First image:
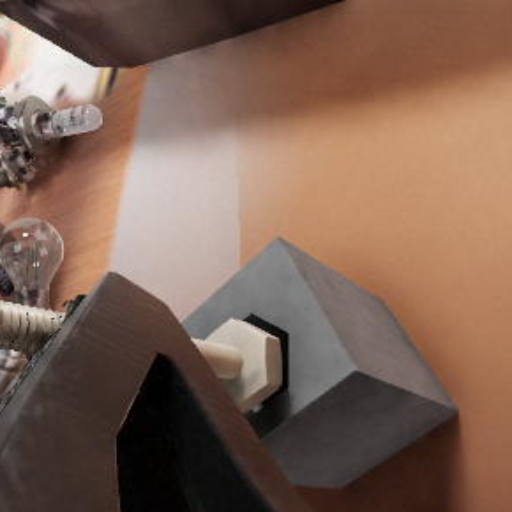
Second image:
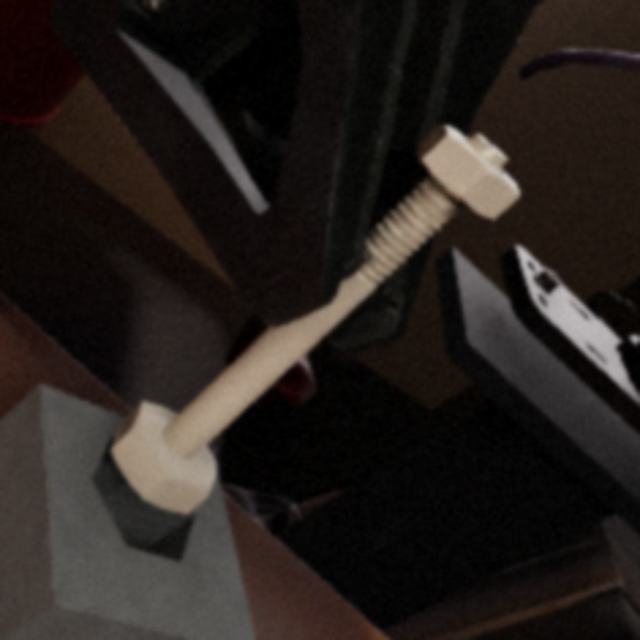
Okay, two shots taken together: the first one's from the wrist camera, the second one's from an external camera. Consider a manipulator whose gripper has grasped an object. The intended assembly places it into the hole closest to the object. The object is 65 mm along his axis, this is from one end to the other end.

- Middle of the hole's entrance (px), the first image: (250, 363)
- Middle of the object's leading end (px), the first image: (249, 366)
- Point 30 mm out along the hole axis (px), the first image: (141, 328)
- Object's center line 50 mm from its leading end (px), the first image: (33, 330)
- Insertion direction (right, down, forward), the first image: [0.65, 0.29, 0.70]
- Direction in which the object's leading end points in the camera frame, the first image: [0.61, 0.20, 0.77]
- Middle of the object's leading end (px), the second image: (151, 469)
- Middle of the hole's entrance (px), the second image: (145, 497)
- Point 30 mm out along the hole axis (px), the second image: (289, 392)
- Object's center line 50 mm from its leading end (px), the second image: (396, 237)
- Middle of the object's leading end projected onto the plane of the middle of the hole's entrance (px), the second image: (135, 480)
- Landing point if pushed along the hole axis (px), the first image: (260, 369)

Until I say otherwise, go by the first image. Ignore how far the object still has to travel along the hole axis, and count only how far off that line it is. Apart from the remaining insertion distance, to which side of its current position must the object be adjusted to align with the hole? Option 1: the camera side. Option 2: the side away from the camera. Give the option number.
2

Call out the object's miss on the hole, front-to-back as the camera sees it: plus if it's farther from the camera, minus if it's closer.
-3 mm

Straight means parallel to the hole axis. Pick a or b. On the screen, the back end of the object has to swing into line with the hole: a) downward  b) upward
b

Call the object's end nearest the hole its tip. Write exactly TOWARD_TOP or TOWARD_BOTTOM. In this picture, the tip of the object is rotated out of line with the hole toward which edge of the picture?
TOWARD_TOP

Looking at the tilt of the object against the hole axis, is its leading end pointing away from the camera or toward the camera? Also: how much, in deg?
Away, 5°

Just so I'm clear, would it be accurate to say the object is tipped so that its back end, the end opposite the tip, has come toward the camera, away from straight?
Yes

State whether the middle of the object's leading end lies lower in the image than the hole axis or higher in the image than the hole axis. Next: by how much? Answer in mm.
Lower, 1 mm

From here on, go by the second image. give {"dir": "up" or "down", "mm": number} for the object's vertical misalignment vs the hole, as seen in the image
{"dir": "up", "mm": 3}
